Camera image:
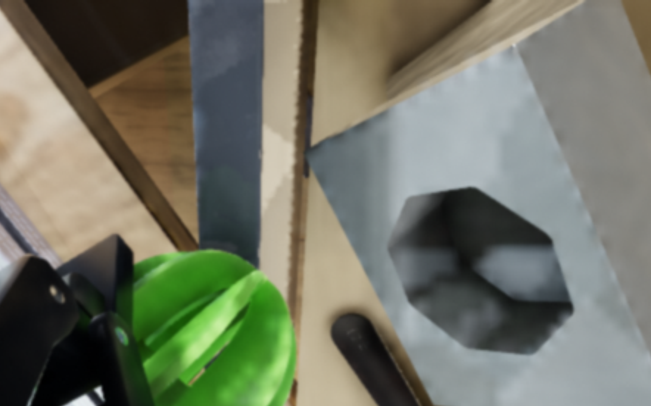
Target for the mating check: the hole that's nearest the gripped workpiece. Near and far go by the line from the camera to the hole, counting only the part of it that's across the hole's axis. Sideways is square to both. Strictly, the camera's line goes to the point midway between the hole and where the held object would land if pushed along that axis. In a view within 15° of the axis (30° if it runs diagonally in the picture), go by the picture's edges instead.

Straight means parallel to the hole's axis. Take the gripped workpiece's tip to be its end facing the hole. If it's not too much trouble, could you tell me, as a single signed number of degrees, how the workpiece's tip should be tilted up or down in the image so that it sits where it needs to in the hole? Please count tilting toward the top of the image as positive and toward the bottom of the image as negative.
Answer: -7°
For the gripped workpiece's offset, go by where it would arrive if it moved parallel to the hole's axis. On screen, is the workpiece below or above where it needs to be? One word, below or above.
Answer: above
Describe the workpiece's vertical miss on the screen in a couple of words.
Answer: Too far up
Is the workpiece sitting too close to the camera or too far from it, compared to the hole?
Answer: Too far
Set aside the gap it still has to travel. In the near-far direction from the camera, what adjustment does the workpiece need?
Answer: Move it nearer the camera.
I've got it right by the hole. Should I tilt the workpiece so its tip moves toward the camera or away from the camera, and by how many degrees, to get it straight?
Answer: Tip away from the camera, 13°
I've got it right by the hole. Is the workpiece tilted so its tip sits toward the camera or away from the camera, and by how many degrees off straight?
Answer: Tip toward the camera, 13°
